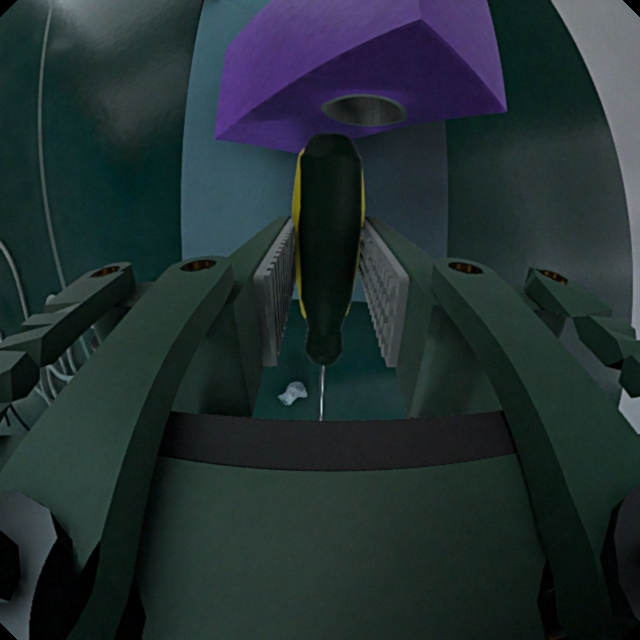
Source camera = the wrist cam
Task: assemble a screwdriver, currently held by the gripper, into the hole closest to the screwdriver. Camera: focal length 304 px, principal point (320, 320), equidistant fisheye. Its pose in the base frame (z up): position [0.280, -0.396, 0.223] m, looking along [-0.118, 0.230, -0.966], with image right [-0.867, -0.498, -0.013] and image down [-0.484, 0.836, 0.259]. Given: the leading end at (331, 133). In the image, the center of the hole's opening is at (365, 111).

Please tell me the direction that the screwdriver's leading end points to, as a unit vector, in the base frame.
[0.46, -0.87, 0.16]
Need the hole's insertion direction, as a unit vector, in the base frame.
[0.46, -0.89, 0.00]
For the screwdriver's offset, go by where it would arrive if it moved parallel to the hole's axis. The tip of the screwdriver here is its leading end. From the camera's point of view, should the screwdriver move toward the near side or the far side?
Toward the far side.
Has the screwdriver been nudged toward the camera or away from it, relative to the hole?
Toward it
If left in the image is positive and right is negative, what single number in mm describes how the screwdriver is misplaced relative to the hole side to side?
+12.2 mm
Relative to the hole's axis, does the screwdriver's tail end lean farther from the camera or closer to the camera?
farther
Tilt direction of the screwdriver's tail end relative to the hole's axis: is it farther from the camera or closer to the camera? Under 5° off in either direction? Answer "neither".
farther
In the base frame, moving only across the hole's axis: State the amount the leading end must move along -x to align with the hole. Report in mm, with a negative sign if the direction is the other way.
10.9
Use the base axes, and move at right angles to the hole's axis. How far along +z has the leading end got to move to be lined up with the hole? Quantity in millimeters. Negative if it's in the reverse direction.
-1.8
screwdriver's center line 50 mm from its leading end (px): (326, 264)
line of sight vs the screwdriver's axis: 79°
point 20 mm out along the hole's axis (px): (364, 160)
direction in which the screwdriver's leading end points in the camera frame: [0.03, -0.91, -0.41]
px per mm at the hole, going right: 2.7
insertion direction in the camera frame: [0.04, -0.97, -0.26]
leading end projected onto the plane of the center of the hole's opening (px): (332, 107)
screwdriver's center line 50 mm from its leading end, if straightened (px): (325, 267)
